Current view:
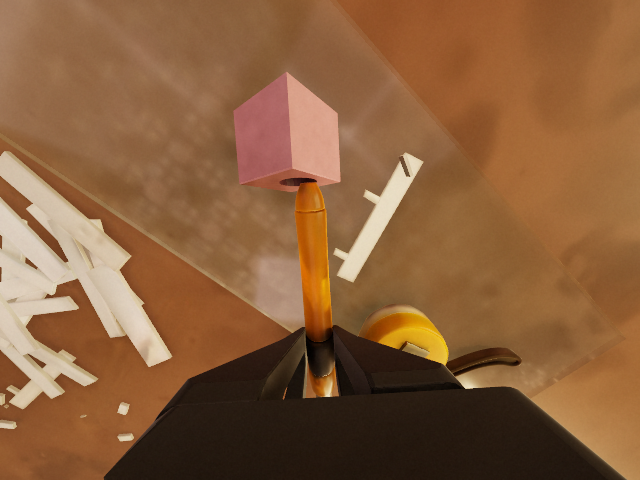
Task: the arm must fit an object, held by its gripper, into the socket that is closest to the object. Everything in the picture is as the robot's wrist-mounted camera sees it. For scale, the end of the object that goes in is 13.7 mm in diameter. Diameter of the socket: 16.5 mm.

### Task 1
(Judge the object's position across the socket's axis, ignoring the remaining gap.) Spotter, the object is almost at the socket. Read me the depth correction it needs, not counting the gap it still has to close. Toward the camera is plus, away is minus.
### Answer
-5 mm
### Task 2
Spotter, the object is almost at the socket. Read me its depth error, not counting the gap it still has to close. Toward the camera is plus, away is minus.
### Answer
+5 mm
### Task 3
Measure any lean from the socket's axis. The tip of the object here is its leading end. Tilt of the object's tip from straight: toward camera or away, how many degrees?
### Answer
Toward, 14°
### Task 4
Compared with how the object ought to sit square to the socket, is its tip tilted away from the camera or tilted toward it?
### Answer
Toward it
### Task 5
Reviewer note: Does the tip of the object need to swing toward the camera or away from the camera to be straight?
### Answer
The tip needs to swing 14° away from the camera.
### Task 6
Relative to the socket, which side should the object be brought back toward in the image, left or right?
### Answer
Left
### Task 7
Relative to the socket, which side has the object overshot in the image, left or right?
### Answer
Right
